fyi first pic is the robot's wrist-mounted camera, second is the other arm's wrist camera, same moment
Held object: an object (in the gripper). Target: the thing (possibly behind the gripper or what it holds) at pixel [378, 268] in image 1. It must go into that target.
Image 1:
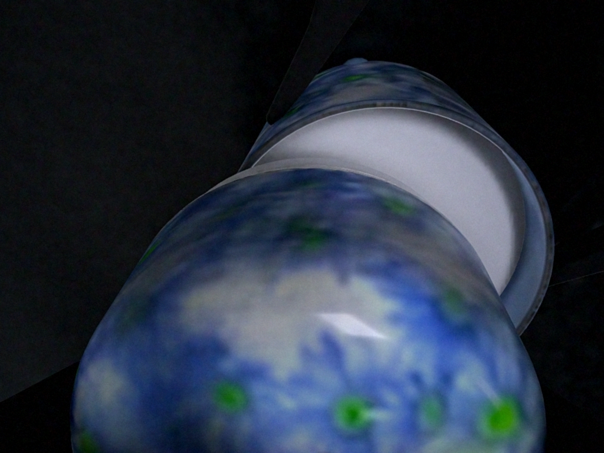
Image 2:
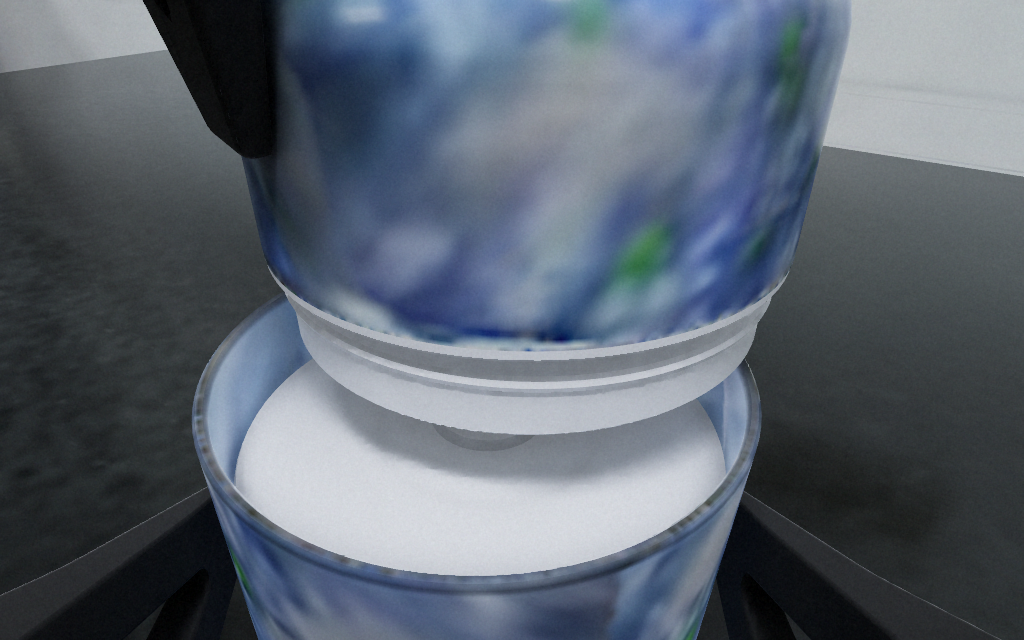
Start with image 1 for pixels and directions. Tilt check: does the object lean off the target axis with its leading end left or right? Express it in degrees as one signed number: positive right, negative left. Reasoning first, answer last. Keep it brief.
Leading end at (312, 303)
30 mm back along its center line: (307, 381)
If it were straight, that would be at (305, 380)
The difference has a component of 2.7 px right
At about 4.6 px/mm, that's 2.7 / 4.6 = 0.6 mm
Its back end leans asin(0.6 / 30) = 1° that way, so its leading end points left
Answer: -1
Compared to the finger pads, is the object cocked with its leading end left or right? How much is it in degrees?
right, 1 deg
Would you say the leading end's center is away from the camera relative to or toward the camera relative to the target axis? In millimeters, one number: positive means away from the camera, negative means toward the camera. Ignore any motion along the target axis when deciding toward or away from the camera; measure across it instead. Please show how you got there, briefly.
Image 1: leading end at (312, 303), target at (378, 268)
Image 2: leading end at (525, 289), target at (482, 355)
Let g be the gap along the axis, d the offset away from image 1's camera, and s the offset to the right in image 1
s ≈ -17.5 mm
In image 1 it looks 7.3 mm out along the axis: 0.5 g + 0.86 d + 0.11 s = 7.3
In image 2 it looks 12.2 mm out along the axis: 0.82 g + 0.45 d - 0.35 s = 12.2
Solving: g = 2.2 mm, d = 9.4 mm
Answer: 9.4
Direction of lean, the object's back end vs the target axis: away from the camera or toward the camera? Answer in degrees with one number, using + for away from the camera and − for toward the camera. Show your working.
If it were straight, the object would be seen about 33° from end-on
It's seen about 34° from end-on
Its back end leans 34 - 33 = 1° away from the camera, so its leading end points toward the camera
Answer: 1
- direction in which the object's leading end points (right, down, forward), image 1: [0.05, -0.44, 0.90]
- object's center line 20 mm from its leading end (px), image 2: (527, 187)
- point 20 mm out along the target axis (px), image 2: (482, 244)
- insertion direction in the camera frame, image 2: [-0.02, 0.85, 0.52]
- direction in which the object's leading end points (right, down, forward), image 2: [0.00, 0.85, 0.52]
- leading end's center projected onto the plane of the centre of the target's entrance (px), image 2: (525, 301)
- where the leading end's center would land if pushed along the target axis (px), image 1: (312, 298)
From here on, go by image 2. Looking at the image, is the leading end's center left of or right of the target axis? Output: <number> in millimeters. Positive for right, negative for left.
7.3
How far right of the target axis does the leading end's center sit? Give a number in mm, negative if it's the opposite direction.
7.3
